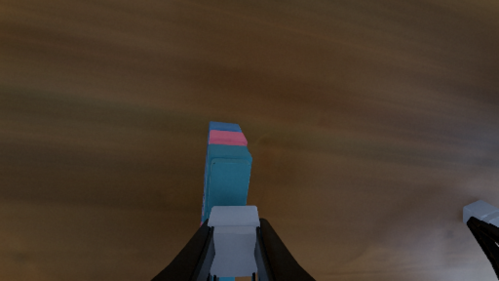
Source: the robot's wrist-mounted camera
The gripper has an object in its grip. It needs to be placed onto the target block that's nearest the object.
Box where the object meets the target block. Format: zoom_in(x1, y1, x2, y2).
zoom_in(160, 111, 330, 281)
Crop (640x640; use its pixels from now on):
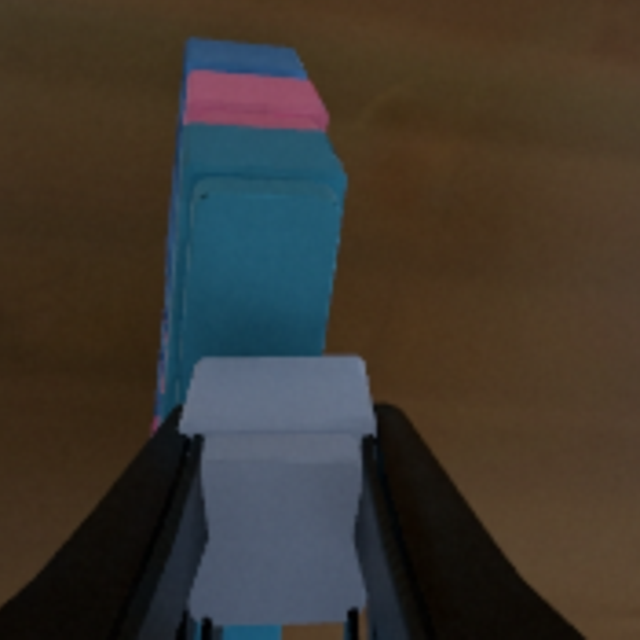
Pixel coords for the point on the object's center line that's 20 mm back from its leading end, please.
x=277, y=539
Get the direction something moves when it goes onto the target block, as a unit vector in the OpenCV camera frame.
[-0.17, -0.31, 0.93]
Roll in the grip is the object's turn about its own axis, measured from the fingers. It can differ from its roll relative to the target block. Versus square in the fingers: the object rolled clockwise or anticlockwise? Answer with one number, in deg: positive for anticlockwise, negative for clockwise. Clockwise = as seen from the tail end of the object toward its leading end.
1
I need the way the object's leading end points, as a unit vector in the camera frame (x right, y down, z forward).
[-0.05, -0.13, 0.99]
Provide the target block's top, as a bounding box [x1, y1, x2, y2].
[171, 191, 345, 466]
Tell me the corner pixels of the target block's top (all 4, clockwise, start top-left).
x=193, y=191, x=345, y=198, x=308, y=464, x=171, y=466
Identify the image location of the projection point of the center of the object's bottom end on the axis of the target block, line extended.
x=258, y=361
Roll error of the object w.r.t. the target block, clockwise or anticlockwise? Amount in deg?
Anticlockwise, 6°
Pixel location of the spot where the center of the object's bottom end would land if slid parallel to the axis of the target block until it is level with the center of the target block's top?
x=276, y=408
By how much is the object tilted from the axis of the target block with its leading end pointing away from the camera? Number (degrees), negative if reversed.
11
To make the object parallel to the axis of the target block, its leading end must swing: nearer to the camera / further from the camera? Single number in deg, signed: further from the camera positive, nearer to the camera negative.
-11
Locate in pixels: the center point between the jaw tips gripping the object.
x=280, y=455
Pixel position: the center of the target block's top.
x=255, y=337
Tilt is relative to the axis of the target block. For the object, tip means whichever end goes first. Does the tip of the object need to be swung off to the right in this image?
No.
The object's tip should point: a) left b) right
a
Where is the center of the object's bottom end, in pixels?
x=280, y=435
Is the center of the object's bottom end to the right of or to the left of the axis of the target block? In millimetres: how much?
Right, 1.2 mm
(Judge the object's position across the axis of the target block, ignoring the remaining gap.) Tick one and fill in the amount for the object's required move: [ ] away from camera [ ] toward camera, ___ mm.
Toward camera, 10.8 mm
